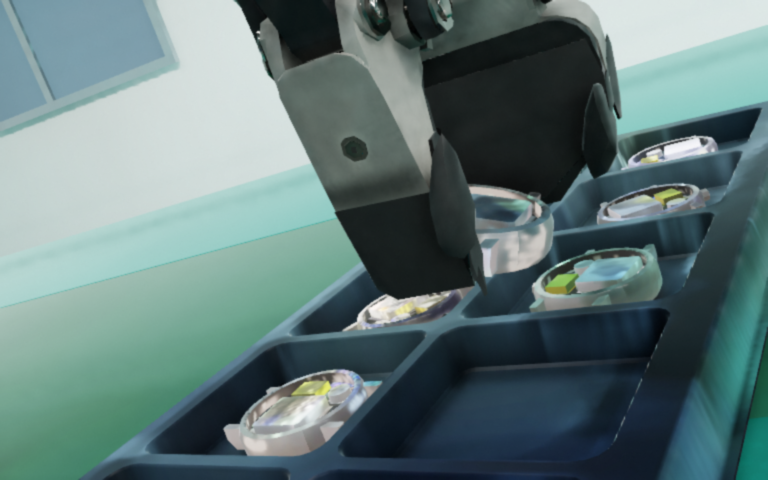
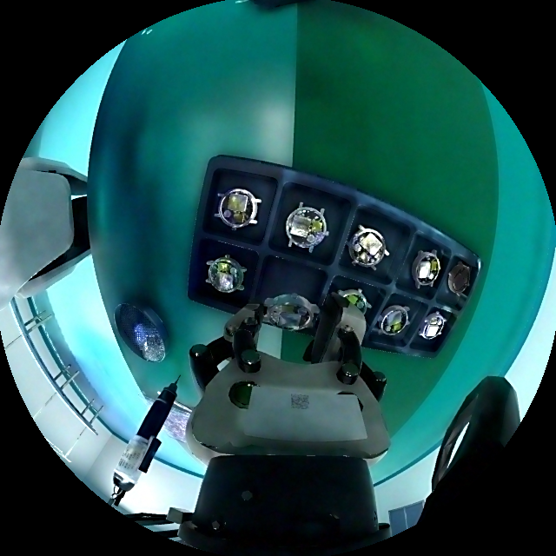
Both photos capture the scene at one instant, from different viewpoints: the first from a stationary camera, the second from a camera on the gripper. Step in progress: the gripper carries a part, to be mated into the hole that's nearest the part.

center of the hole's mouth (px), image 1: (507, 378)
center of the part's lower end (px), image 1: (466, 247)
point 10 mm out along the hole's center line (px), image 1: (494, 340)
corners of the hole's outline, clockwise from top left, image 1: (447, 327), (673, 306), (604, 460), (329, 456)
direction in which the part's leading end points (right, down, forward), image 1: [-0.01, 0.94, 0.34]
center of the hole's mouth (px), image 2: (288, 292)
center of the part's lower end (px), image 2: (290, 308)
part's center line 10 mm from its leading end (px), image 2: (289, 318)
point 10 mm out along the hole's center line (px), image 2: (288, 297)
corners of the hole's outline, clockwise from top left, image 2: (265, 253), (329, 272), (308, 326), (251, 311)
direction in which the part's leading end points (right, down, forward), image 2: [0.09, -0.64, 0.76]
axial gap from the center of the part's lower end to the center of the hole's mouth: 32 mm
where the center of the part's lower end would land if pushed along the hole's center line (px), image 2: (291, 292)
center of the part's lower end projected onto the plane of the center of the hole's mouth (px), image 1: (508, 372)
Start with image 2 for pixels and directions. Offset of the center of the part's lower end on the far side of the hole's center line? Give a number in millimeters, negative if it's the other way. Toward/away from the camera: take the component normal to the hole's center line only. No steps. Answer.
0
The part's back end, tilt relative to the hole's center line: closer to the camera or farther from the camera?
farther
